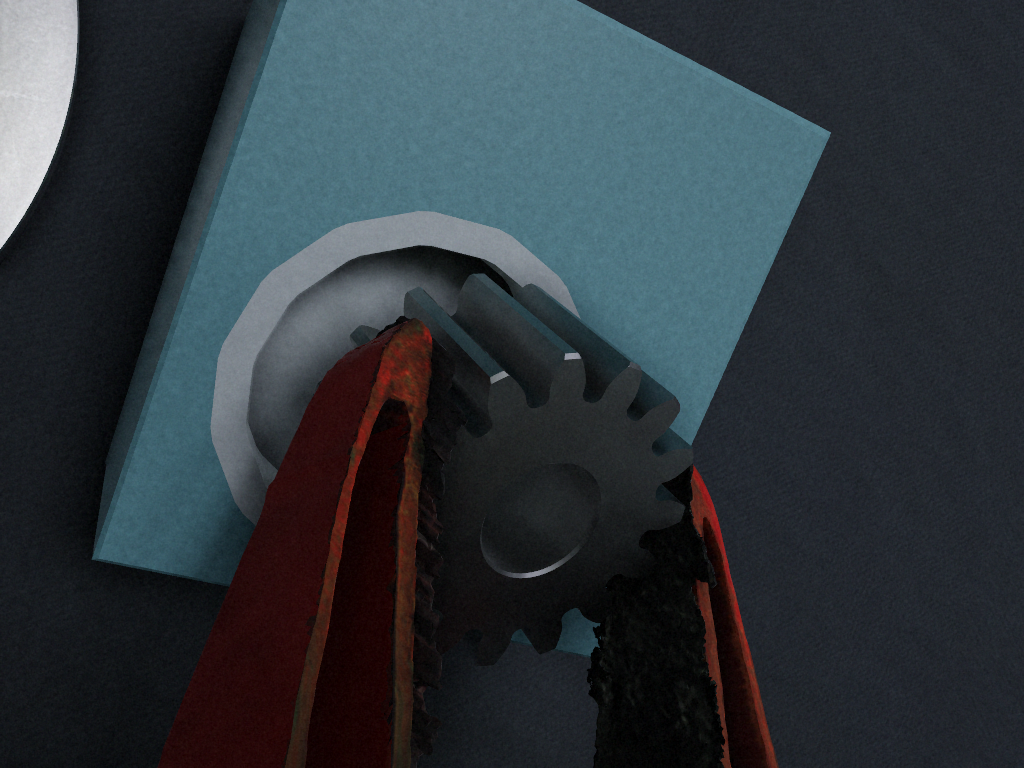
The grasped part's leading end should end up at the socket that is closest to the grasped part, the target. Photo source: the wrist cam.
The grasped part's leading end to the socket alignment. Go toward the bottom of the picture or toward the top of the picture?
up
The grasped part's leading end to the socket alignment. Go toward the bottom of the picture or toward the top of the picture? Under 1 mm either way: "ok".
ok
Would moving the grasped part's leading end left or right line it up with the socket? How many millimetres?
4.8 mm left
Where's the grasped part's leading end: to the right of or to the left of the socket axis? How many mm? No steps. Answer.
4.8 mm right
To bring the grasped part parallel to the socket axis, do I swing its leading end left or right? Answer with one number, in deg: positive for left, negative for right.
-7.6
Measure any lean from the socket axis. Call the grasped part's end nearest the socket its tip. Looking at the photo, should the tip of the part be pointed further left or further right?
It should be pointed further right.
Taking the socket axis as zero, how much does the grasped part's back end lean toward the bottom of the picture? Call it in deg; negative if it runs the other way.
9.6
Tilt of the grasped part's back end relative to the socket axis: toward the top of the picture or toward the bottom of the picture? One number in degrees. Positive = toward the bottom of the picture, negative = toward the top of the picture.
9.6
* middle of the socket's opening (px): (415,408)
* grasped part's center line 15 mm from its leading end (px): (504,476)
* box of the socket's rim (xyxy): [246, 245, 565, 554]
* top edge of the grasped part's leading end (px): (465,273)
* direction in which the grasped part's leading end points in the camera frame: [-0.44, -0.44, 0.79]
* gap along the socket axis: 4.6 mm
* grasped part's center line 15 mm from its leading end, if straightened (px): (489,460)
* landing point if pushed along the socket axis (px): (448,409)
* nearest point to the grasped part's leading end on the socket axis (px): (422,419)
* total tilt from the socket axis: 12.3°
